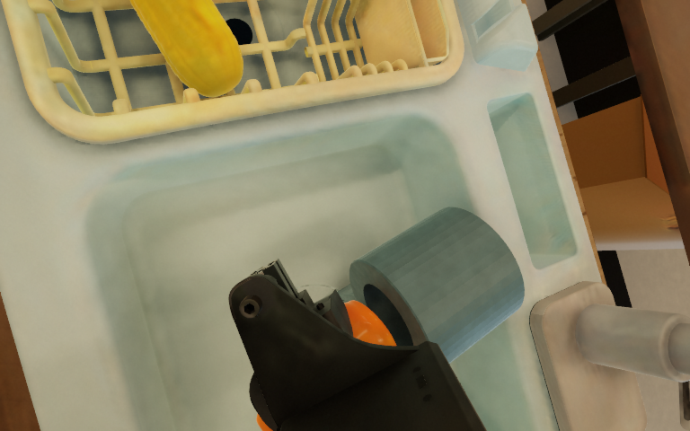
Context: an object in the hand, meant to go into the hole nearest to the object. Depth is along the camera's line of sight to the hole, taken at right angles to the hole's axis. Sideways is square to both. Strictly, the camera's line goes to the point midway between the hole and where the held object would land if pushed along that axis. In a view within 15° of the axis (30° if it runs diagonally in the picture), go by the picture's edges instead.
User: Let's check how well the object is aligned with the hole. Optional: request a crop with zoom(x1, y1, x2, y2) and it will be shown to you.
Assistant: zoom(180, 111, 500, 431)
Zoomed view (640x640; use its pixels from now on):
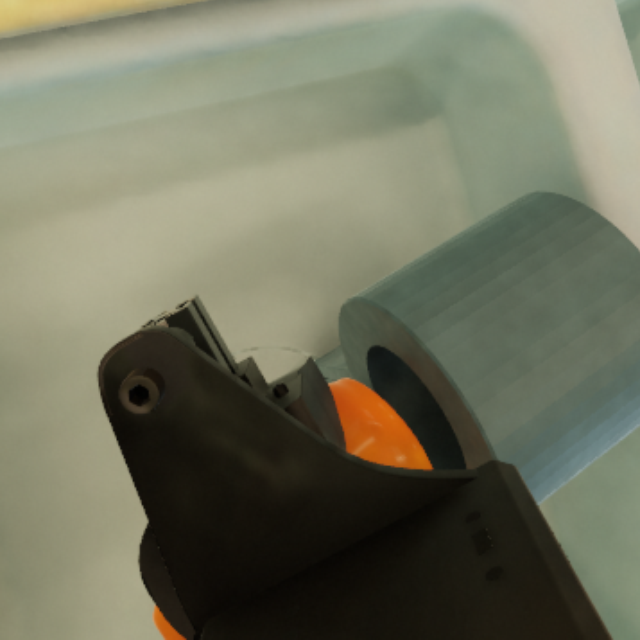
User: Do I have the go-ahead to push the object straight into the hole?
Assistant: Not yet. Swing the object's tail end 7 degrees toward the top of the picture and 2 degrees further from the camera, pivoting on its leading end. Move the object 2 mm further from the camera. Then guide it straight in.
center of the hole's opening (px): (414, 416)
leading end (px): (388, 432)
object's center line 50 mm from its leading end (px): (198, 603)
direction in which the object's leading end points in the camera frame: [0.74, -0.52, 0.42]
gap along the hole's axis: 7 mm
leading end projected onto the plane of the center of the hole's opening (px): (415, 413)
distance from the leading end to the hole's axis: 2 mm
